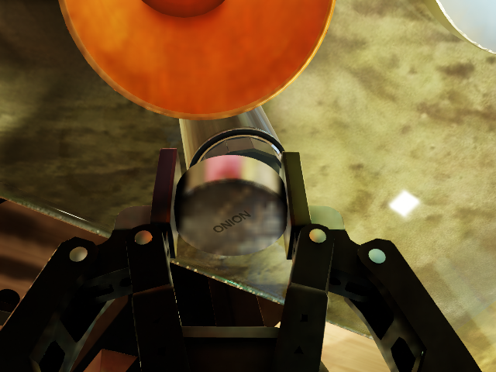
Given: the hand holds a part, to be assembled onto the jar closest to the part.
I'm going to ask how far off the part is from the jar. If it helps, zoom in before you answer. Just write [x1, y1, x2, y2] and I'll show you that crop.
[90, 50, 330, 290]
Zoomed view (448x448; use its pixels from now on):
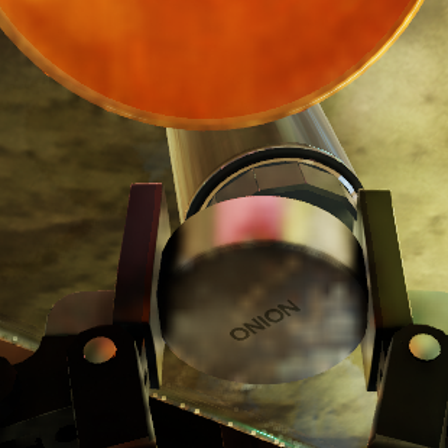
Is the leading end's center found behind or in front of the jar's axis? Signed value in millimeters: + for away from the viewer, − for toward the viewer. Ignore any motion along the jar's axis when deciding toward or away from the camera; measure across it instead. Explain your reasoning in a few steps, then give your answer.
Leading end at (263, 275), jar at (287, 258)
Gap along the axis ≈ 5.0 mm
Pushed straight on, it lands at (259, 261)
Its miss has a component of 5.7 px toward the viewer
Scale that way ≈ 3.69 px/mm
Offset = 5.7 / 3.69 = 1.5 mm
Final answer: -1.5
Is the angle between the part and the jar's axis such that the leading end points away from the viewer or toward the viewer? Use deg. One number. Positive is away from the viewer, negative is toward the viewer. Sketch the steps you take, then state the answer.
Leading end at (263, 275)
10 mm back along its center line: (263, 310)
If it were straight, that would be at (271, 304)
The difference has a component of 3.7 px away from the viewer
At about 3.81 px/mm, that's 3.7 / 3.81 = 1.0 mm
Its back end leans asin(1.0 / 10) = 6° that way, so its leading end points toward the viewer
Final answer: -6
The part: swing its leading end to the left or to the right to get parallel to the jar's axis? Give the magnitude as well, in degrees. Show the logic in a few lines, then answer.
Leading end at (263, 275)
10 mm back along its center line: (263, 310)
If it were straight, that would be at (271, 304)
The difference has a component of 9.8 px to the left
At about 4.98 px/mm, that's 9.8 / 4.98 = 2.0 mm
Its back end leans asin(2.0 / 10) = 12° that way, so its leading end points to the right
Final answer: left, 12 degrees
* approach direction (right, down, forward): [-0.20, -0.57, 0.80]
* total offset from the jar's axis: 6.1 mm
